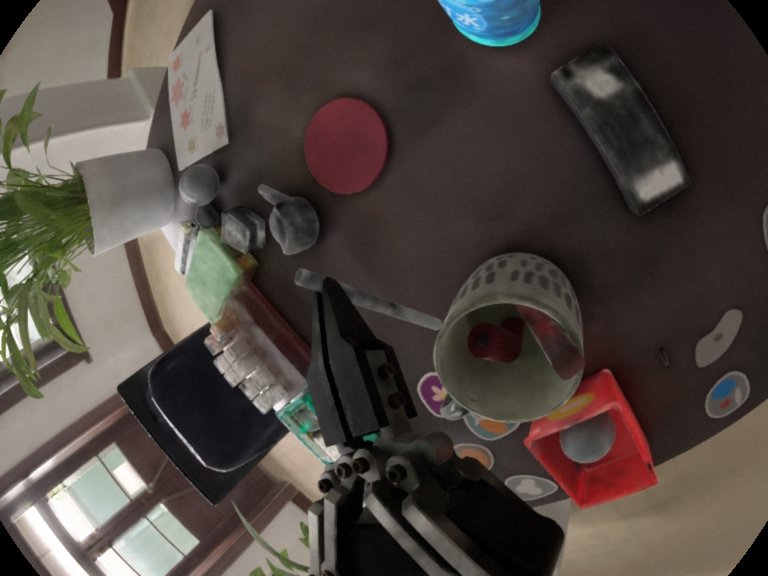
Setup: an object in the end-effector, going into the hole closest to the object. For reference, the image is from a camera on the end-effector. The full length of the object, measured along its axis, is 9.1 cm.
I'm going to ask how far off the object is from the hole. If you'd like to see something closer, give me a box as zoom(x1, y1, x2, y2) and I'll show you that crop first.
zoom(360, 260, 500, 400)
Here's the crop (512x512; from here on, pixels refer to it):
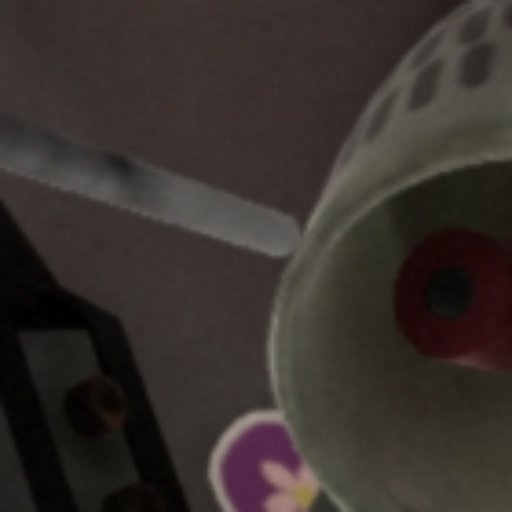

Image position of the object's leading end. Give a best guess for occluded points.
(284, 236)

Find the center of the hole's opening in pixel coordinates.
(449, 293)

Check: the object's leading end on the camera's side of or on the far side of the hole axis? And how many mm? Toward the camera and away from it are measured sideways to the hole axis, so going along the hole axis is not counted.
far side, 9.6 mm

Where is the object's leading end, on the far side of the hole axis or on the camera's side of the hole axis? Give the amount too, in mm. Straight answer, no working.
far side, 9.6 mm

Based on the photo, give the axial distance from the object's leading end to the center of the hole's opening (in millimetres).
40.2 mm

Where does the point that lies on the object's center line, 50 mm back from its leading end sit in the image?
(57, 158)

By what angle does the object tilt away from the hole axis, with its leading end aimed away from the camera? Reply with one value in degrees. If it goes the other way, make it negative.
+0.5

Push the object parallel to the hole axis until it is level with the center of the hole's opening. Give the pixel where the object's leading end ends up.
(407, 277)

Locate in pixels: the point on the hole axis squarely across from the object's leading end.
(332, 254)

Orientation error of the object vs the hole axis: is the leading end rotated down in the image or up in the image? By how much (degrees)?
down, 0.3 degrees

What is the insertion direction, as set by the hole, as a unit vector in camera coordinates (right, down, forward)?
[0.69, 0.28, 0.67]

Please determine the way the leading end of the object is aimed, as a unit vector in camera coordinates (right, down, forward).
[0.68, 0.28, 0.67]
